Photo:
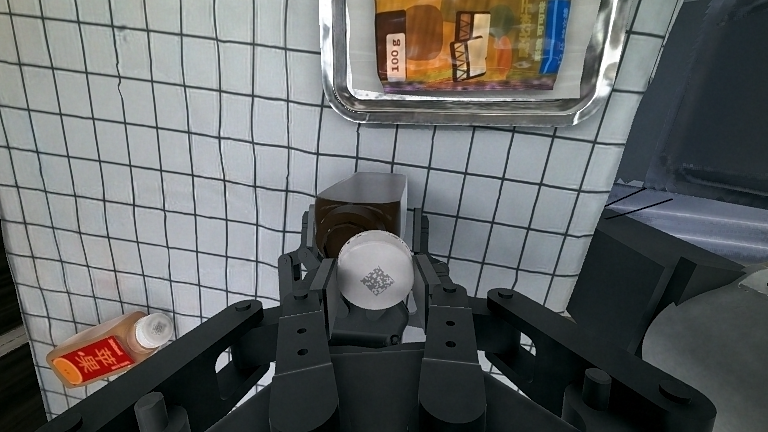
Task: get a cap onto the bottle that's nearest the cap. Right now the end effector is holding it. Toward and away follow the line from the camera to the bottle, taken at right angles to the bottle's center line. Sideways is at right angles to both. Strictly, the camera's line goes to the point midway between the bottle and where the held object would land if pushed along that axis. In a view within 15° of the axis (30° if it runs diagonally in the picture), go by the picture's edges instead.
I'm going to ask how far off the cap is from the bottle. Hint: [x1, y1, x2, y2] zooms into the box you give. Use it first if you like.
[280, 170, 490, 380]
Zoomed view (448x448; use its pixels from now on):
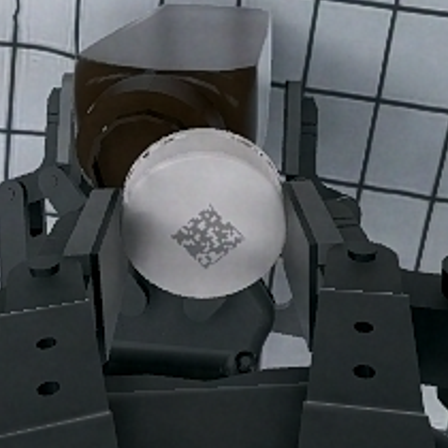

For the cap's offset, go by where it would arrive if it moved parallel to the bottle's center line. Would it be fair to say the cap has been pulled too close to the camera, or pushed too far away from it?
pulled

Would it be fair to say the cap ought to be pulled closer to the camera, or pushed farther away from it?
pushed

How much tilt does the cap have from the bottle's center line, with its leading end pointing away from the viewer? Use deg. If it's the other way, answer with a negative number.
-1

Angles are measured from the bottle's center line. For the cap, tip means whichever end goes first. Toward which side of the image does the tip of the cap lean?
Left

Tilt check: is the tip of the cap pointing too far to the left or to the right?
left

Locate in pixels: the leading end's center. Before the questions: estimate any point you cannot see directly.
(203, 201)

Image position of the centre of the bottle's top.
(144, 171)

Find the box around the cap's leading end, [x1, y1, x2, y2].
[123, 127, 283, 269]

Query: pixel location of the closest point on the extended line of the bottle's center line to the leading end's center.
(124, 208)

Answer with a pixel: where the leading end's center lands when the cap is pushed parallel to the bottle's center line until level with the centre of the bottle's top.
(214, 164)
